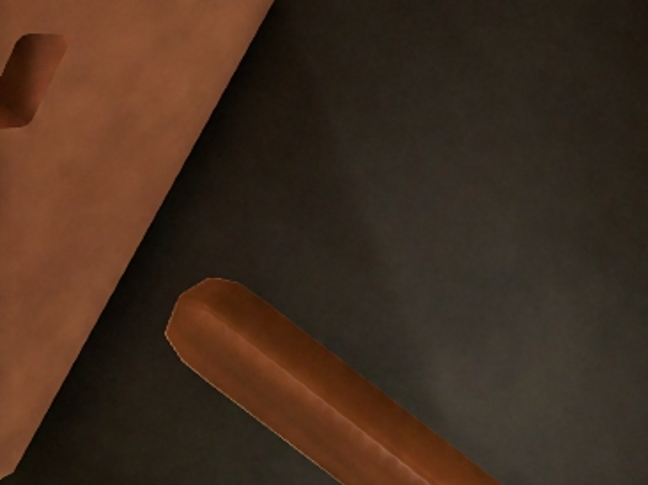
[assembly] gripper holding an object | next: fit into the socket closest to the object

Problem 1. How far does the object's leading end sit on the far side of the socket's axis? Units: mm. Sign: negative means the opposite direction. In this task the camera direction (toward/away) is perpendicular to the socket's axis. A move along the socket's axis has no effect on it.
+6.4
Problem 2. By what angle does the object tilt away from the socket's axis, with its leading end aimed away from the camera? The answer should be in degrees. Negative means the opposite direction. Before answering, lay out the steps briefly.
If it were straight, the object would be seen about 74° from end-on
It's seen about 73° from end-on
Its back end leans 74 - 73 = 1° toward the camera, so its leading end points away from the camera
So: +1
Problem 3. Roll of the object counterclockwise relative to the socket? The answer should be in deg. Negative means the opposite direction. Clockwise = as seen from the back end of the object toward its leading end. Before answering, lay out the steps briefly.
Across its leading end, its midline runs from [166, 316] to [205, 291]
Matched to the socket, that would run from [169, 310] to [202, 297]
So it's rolled about 16° counterclockwise
So: +16
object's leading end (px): [186, 303]
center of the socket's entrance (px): [25, 82]
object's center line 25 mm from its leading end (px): [371, 443]
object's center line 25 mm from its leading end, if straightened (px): [370, 444]
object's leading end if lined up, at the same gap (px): [220, 234]
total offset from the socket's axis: 10.3 mm
